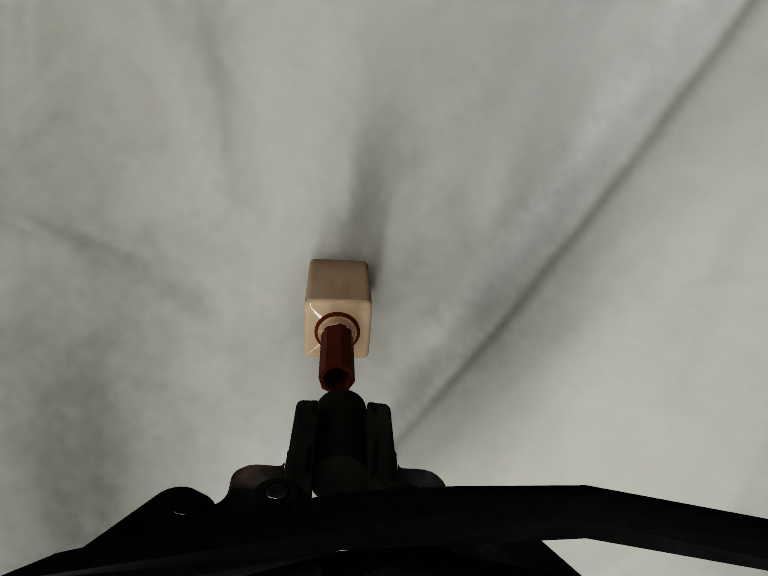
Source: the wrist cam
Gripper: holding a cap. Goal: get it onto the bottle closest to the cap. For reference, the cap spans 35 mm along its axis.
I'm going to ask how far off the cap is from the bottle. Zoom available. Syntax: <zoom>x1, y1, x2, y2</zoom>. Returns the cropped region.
<zoom>220, 320, 440, 540</zoom>
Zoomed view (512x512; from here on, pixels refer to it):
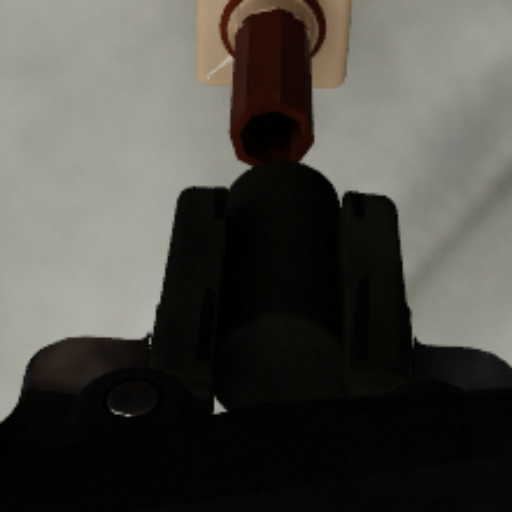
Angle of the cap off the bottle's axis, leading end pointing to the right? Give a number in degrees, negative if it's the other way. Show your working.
Leading end at (281,210)
30 mm back along its center line: (279,348)
If it were straight, that would be at (281,367)
The difference has a component of 2.0 px to the left
At about 8.25 px/mm, that's 2.0 / 8.25 = 0.2 mm
Its back end leans asin(0.2 / 30) = 0° that way
Answer: 0
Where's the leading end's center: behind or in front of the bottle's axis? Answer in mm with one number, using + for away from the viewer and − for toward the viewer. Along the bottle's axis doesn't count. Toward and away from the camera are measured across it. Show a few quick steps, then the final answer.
Leading end at (281,210), bottle at (271,137)
Gap along the axis ≈ 11.4 mm
Pushed straight on, it lands at (281,163)
Its miss has a component of 25.3 px away from the viewer
Scale that way ≈ 5.48 px/mm
Offset = 25.3 / 5.48 = 4.6 mm
Answer: 4.6
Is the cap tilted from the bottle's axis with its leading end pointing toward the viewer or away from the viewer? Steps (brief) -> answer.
Leading end at (281,210)
30 mm back along its center line: (279,348)
If it were straight, that would be at (281,367)
The difference has a component of 17.9 px toward the viewer
At about 6.2 px/mm, that's 17.9 / 6.2 = 2.9 mm
Its back end leans asin(2.9 / 30) = 6° that way, so its leading end points away from the viewer
Answer: Away
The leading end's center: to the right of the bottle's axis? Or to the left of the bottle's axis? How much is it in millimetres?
1.5 mm right
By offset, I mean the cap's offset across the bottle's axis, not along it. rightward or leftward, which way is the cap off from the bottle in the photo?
rightward
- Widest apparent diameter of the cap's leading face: 118 px
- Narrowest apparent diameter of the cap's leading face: 101 px
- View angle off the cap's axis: 33 deg
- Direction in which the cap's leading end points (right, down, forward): [-0.07, -0.35, 0.94]
